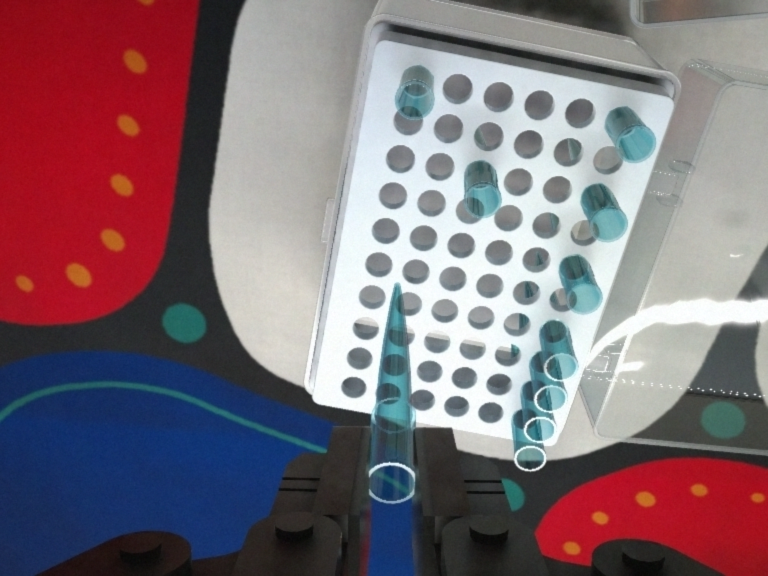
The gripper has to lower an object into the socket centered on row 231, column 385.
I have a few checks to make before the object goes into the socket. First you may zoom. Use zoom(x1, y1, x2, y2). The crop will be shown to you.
zoom(310, 210, 480, 380)
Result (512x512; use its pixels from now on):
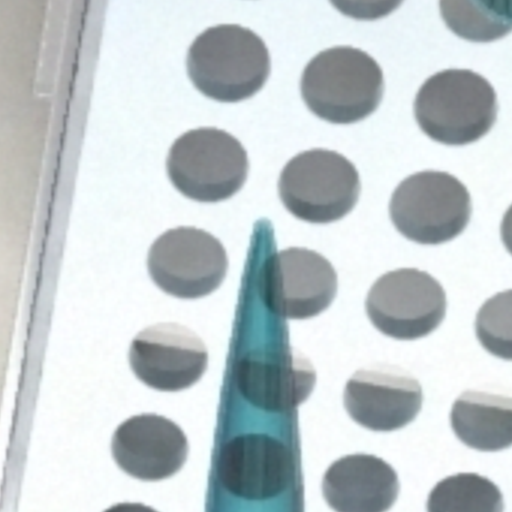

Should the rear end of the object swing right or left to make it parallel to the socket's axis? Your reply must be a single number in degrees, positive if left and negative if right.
+1

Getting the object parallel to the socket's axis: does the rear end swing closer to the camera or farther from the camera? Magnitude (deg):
1 degree closer

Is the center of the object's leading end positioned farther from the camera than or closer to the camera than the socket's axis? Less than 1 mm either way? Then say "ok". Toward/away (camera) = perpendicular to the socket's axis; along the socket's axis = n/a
ok

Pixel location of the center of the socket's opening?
(228, 63)

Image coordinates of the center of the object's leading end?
(263, 225)

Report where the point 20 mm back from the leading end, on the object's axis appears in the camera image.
(259, 354)

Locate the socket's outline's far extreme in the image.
(224, 101)

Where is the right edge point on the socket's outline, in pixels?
(270, 67)

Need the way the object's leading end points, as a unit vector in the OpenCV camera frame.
[0.03, -0.47, 0.88]

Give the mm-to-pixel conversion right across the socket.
11.0

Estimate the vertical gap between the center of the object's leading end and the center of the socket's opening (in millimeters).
32.3

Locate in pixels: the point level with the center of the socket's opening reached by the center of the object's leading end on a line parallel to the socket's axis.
(277, 62)

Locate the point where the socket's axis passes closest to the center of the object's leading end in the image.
(208, 226)
